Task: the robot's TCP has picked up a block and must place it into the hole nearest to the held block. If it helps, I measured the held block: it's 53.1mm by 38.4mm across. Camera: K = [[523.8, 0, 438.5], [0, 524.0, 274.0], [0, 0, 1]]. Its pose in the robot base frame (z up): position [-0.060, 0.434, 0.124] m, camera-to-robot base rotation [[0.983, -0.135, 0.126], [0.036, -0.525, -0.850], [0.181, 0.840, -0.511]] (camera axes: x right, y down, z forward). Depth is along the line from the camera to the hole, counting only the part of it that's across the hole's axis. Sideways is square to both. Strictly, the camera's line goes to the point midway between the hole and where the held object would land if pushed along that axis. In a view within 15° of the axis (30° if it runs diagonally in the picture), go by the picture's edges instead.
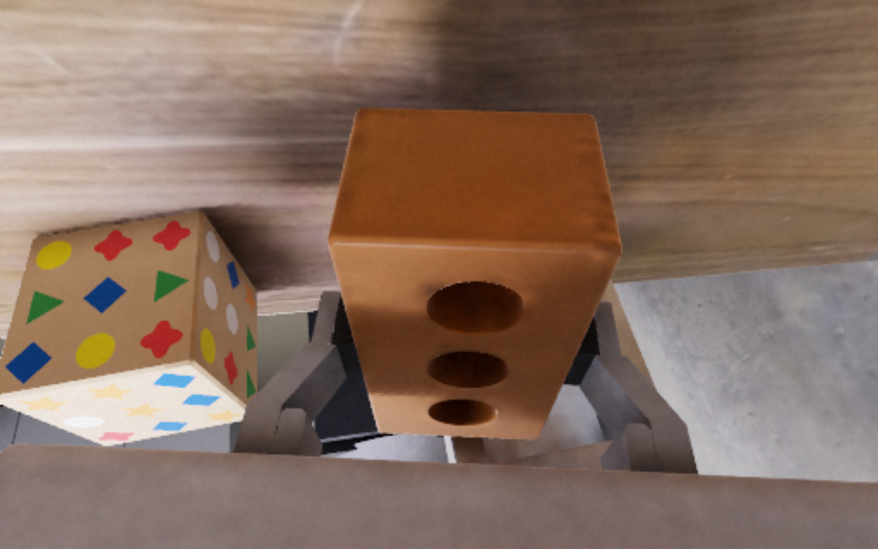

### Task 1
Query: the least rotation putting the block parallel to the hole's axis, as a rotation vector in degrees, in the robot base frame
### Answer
[5, 0, 1]

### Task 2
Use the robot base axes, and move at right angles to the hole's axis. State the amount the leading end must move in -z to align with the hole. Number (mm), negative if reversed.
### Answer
-5.0

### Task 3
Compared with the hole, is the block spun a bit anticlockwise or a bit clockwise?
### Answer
clockwise

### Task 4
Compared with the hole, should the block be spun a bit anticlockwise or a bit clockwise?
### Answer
anticlockwise

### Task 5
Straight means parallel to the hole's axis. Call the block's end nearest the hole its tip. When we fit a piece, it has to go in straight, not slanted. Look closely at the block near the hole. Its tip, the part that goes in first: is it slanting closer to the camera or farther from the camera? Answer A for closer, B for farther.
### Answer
A

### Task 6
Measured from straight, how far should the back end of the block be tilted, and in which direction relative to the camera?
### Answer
4.6°, toward the camera

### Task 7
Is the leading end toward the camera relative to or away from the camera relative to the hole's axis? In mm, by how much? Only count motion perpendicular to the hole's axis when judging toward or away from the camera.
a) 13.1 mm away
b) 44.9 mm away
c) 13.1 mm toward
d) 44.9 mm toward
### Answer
c

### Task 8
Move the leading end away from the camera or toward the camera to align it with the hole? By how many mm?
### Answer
Away, 13.1 mm

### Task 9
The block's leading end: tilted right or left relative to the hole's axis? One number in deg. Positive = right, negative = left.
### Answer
1.8

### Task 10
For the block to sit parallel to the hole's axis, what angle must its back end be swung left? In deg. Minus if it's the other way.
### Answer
-1.8
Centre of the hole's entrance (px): [548, 392]
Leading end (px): [459, 383]
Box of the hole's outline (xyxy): [463, 331, 640, 463]
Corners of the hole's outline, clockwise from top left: [463, 354], [601, 331], [640, 434], [488, 463]
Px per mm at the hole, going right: 2.8
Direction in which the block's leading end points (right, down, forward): [0.00, 0.59, 0.81]
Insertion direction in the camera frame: [0.00, 0.52, 0.85]
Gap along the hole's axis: 13.9 mm
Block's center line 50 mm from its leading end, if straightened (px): [465, 319]
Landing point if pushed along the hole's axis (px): [458, 396]
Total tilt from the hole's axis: 5.0 degrees
